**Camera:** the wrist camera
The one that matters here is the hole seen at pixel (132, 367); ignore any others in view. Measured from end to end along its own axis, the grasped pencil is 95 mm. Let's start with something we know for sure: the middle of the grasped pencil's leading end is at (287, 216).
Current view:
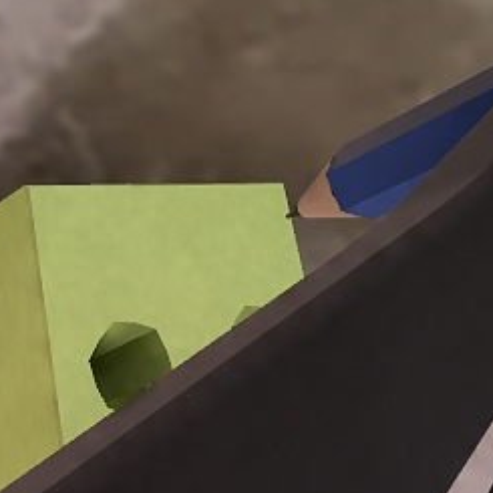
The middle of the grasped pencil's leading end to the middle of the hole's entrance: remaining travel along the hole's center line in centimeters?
3.26 cm

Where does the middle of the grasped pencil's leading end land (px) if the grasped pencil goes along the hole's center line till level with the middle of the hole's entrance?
(105, 310)

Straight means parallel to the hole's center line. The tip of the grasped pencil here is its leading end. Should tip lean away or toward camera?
toward

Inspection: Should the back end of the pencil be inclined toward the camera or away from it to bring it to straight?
The back end should be inclined 4.7° away from the camera.

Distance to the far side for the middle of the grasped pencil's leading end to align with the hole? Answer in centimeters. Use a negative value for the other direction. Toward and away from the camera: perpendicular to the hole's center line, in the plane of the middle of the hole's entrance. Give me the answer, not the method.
0.04

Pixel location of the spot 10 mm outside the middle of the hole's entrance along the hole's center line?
(184, 343)

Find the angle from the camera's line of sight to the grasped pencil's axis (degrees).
39.8

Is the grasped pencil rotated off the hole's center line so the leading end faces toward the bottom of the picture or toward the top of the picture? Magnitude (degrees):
1.0° up

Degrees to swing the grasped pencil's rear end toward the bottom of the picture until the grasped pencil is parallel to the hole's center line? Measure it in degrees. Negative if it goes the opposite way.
-1.0

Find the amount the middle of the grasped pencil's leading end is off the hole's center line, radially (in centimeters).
0.71
